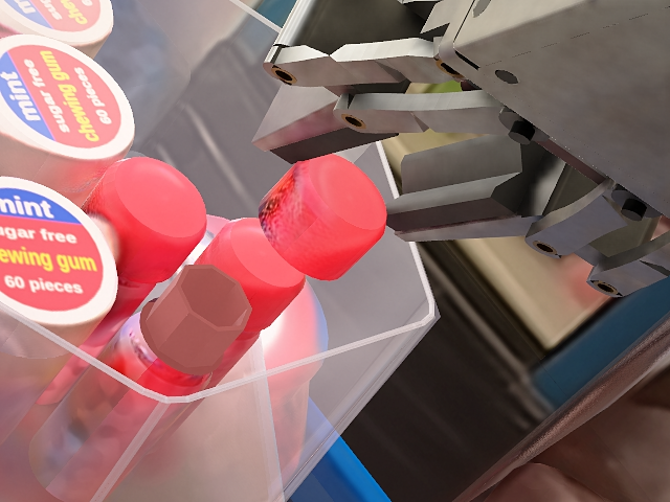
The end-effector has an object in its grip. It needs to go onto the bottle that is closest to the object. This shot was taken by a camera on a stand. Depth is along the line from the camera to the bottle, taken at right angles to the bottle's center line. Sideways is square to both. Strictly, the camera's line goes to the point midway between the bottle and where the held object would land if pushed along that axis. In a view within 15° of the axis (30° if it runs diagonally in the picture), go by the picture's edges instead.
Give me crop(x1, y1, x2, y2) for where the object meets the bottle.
crop(120, 130, 410, 420)
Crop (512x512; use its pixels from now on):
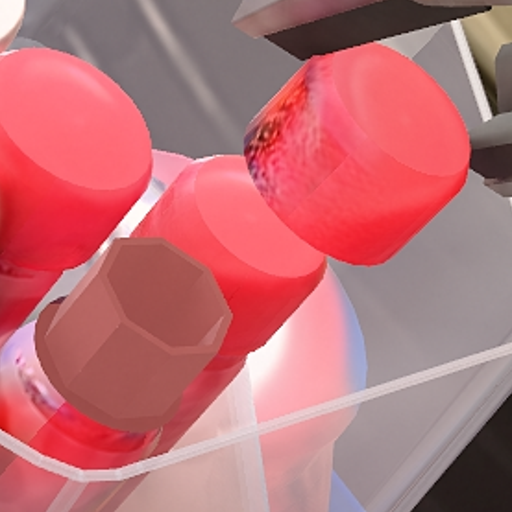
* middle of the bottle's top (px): (166,294)
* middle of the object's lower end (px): (322,188)
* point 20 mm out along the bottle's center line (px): (233,216)
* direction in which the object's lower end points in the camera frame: [-0.60, 0.60, 0.53]
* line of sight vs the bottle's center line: 50°
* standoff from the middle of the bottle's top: 32.1 mm
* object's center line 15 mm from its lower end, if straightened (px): (377,125)
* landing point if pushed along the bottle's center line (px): (211,315)
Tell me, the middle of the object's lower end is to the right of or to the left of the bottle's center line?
right
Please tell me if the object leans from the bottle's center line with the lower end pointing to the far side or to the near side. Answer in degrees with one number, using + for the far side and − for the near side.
-4
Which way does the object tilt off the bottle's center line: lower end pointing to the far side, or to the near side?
near side
